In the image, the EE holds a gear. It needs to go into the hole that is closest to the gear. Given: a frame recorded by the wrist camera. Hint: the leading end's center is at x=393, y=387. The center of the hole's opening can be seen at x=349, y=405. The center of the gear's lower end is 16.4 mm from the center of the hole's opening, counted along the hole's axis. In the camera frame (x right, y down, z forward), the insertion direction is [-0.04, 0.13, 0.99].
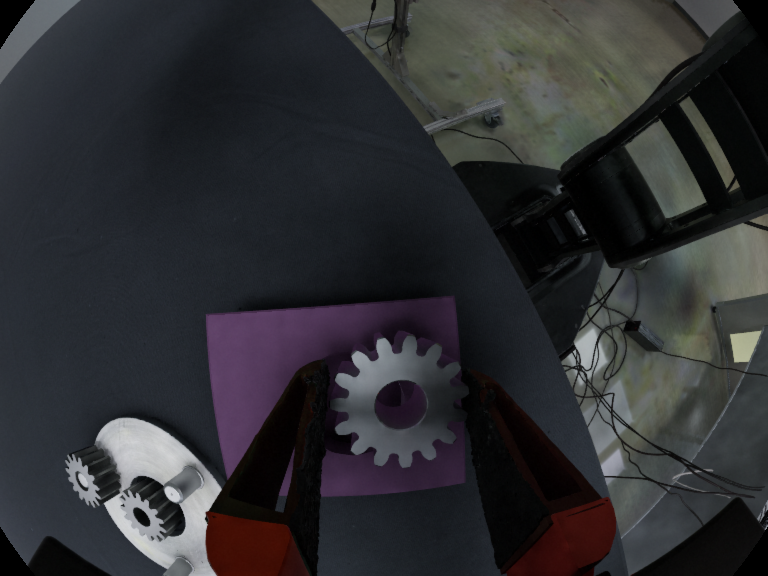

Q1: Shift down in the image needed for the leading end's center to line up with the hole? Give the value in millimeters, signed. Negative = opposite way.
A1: 11.3
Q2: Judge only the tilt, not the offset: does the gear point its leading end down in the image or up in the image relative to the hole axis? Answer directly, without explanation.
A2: up
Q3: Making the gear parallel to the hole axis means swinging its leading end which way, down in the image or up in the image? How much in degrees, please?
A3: 2.1° down
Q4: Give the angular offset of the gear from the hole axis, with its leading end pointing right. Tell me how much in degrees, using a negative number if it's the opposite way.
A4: -1.5
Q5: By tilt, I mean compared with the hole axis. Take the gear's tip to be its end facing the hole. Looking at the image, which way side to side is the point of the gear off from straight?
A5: Left
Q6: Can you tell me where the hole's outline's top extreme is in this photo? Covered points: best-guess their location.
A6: x=349, y=351
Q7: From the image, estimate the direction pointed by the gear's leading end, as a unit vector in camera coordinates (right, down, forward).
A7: [-0.07, 0.09, 0.99]
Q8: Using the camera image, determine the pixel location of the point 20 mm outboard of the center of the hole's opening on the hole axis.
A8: x=345, y=418
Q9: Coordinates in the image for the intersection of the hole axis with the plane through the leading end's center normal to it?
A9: x=346, y=416
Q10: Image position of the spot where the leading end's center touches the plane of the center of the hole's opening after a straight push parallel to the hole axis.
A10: x=390, y=379
